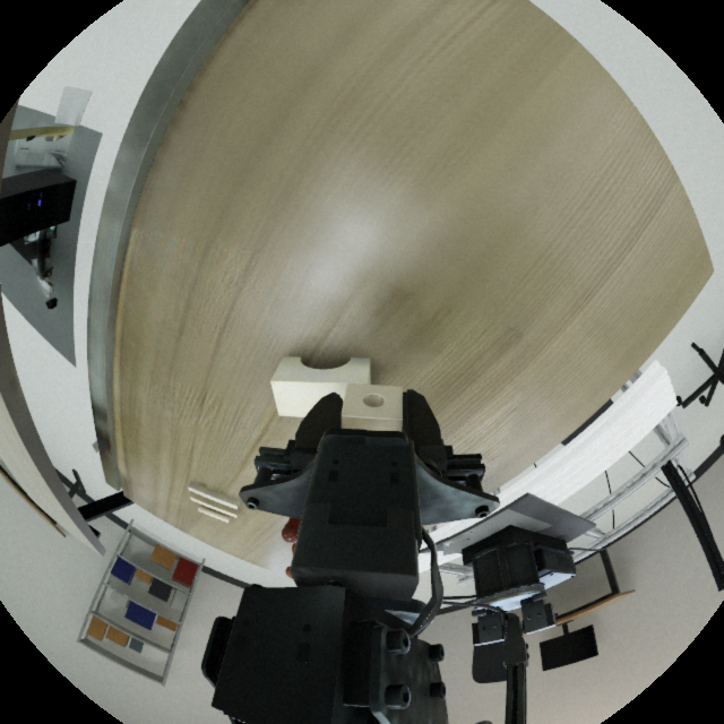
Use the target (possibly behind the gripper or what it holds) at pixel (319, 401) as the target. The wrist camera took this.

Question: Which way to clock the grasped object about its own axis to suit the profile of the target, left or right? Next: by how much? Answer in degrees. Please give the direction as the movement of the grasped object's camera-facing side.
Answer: Left, 3.0°

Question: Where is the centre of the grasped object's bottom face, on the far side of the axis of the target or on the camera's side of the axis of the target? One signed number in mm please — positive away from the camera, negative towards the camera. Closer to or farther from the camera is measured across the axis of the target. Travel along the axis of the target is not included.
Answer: -14.9

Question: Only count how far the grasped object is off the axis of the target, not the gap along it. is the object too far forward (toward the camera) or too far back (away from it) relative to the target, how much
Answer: too far forward, 14.9 mm

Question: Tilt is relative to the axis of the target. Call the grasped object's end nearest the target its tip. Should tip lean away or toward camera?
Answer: toward

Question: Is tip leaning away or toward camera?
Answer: away

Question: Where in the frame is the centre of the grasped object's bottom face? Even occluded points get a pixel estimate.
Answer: (373, 404)

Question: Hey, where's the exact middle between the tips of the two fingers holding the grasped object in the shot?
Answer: (372, 412)

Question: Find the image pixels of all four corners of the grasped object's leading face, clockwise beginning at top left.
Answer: (346, 382), (402, 385), (397, 425), (346, 421)

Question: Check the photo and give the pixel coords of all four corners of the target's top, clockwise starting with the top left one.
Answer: (270, 380), (368, 383), (368, 420), (278, 415)

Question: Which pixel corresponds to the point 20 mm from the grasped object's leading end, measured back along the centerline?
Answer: (371, 428)

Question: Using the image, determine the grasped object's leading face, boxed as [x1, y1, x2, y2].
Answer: [346, 382, 402, 425]

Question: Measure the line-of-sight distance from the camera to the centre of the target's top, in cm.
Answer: 18.8 cm

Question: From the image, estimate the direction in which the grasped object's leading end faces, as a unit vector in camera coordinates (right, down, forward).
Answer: [0.07, -0.48, 0.87]

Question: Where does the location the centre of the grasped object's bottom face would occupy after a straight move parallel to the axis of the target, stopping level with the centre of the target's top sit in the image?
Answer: (374, 392)

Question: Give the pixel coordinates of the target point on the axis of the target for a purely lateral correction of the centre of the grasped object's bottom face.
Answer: (316, 413)
